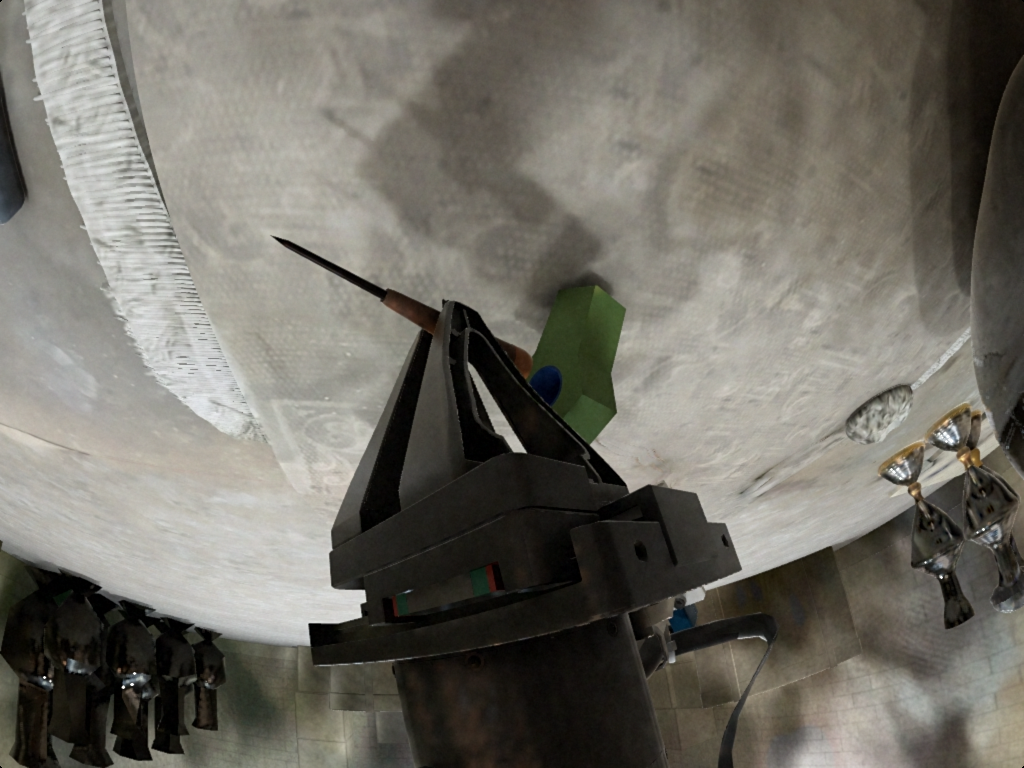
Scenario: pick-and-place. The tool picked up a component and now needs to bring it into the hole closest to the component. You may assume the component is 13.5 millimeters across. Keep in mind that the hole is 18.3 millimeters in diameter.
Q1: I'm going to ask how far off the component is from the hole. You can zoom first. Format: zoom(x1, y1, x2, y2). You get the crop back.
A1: zoom(490, 320, 610, 440)
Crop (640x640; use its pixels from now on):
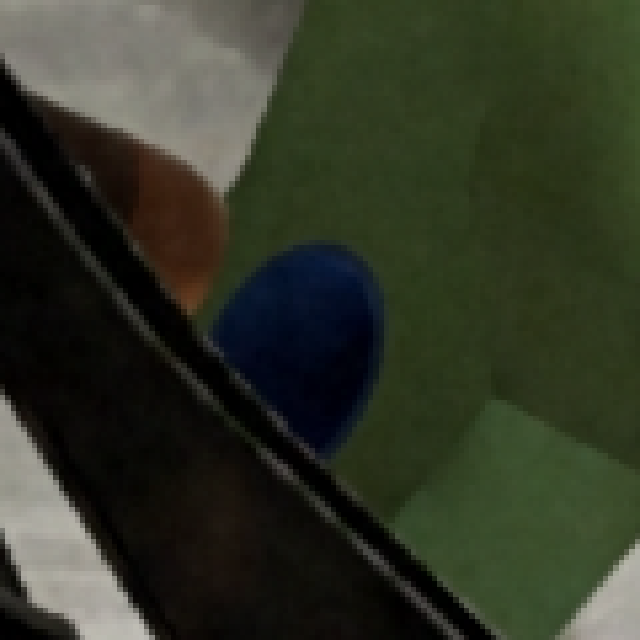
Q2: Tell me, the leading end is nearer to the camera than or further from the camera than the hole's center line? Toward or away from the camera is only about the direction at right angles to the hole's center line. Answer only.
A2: nearer
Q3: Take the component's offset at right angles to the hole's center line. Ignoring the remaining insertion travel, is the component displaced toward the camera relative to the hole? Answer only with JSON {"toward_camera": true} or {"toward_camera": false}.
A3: {"toward_camera": true}
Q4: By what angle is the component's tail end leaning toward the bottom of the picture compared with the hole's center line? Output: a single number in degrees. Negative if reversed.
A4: -1
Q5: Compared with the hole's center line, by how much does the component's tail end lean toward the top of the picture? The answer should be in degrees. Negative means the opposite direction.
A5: 1
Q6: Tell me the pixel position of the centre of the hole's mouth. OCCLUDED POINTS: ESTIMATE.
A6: [284, 368]
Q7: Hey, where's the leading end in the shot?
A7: [178, 266]
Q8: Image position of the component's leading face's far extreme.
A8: [131, 243]
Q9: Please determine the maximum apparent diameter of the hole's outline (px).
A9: 238 px
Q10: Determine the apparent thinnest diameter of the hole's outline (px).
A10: 152 px
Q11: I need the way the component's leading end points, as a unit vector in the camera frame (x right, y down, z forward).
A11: [0.69, 0.35, 0.63]
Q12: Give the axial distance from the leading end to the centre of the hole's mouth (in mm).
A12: 16.2 mm
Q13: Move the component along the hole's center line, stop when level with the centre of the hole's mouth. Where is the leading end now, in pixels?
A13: [332, 344]
